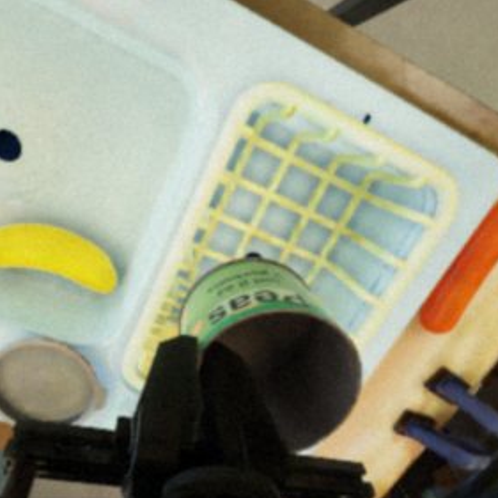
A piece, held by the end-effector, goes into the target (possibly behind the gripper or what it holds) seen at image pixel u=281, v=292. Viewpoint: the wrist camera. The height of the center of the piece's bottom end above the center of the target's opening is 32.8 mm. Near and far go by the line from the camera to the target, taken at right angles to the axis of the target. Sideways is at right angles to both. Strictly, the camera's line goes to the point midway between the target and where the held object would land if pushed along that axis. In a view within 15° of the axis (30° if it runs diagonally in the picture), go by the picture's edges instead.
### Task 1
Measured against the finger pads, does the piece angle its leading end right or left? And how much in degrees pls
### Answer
right, 1 degree
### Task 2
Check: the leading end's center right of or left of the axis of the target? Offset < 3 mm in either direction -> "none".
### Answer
left
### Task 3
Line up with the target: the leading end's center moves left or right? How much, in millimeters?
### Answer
right, 23 mm
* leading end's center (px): (247, 323)
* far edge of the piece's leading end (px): (276, 373)
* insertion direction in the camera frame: [-0.07, -0.41, 0.91]
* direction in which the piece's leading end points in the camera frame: [-0.06, -0.40, 0.91]
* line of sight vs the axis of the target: 27 degrees
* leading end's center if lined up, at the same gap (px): (298, 317)
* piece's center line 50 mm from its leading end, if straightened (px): (271, 383)
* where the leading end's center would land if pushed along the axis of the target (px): (236, 297)
